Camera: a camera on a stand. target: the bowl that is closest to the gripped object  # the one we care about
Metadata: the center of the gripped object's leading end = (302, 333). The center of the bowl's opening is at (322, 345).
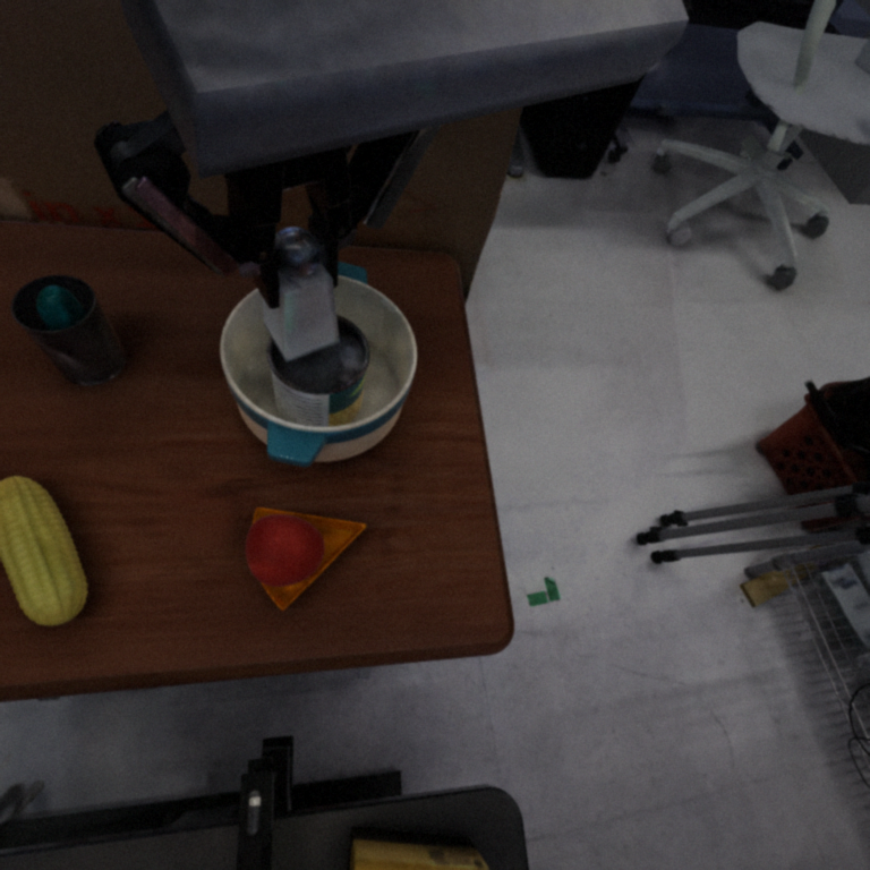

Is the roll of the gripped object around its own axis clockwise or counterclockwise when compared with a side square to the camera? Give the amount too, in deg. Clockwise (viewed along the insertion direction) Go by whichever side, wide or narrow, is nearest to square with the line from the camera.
counterclockwise, 22 deg
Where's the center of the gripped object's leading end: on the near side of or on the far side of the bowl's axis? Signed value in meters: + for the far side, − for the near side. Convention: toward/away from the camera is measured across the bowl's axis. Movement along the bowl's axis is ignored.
0.004
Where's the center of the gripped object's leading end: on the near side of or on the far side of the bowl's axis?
far side
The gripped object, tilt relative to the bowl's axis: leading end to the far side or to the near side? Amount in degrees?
0 deg
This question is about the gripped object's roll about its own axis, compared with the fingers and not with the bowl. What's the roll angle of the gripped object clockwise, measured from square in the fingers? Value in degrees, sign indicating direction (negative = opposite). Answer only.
0
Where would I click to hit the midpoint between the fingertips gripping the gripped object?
(296, 286)
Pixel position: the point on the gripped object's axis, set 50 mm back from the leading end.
(297, 277)
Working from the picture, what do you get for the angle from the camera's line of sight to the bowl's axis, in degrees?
36 deg
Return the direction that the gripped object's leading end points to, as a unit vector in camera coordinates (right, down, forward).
[-0.17, 0.45, 0.87]
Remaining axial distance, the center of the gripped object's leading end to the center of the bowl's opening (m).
0.007 m
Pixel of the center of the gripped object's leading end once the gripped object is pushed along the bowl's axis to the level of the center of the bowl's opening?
(302, 340)
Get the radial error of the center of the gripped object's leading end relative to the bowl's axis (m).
0.013 m
